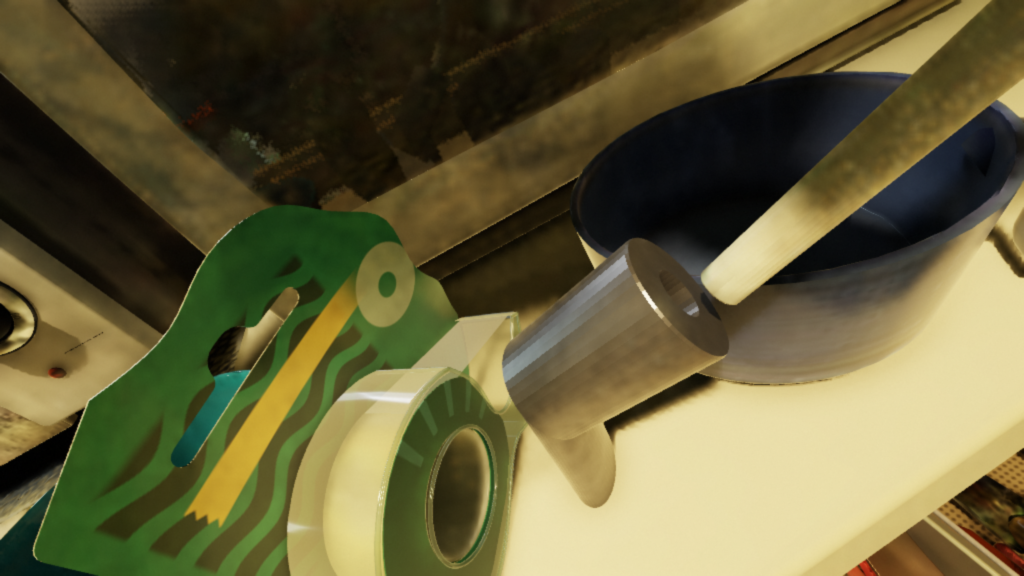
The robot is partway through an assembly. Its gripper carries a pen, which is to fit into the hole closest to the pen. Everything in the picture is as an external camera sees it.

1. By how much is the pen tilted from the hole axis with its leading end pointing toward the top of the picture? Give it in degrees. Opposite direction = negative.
-7
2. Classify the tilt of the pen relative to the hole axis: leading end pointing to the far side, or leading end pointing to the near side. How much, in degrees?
Far side, 13°
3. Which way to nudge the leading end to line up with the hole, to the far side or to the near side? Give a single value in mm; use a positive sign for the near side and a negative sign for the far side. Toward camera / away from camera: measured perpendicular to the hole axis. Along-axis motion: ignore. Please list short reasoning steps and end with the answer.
Leading end at (718, 288), hole at (679, 292)
Gap along the axis ≈ 5.8 mm
Pushed straight in, it lands at (691, 306)
Its miss has a component of 0.8 px to the far side
Scale that way ≈ 1.7 px/mm
Offset = 0.8 / 1.7 = 0.5 mm
Final answer: 0.5
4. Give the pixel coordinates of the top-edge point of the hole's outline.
(661, 270)
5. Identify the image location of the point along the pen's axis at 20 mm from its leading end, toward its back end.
(818, 202)
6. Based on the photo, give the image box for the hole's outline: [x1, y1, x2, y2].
[659, 270, 698, 316]
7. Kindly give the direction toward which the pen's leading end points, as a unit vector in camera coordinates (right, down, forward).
[-0.36, 0.62, 0.69]
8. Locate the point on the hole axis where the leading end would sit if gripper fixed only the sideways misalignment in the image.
(705, 274)
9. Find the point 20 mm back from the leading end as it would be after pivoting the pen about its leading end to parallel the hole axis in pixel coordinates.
(835, 211)
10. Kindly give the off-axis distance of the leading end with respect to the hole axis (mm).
3.3 mm
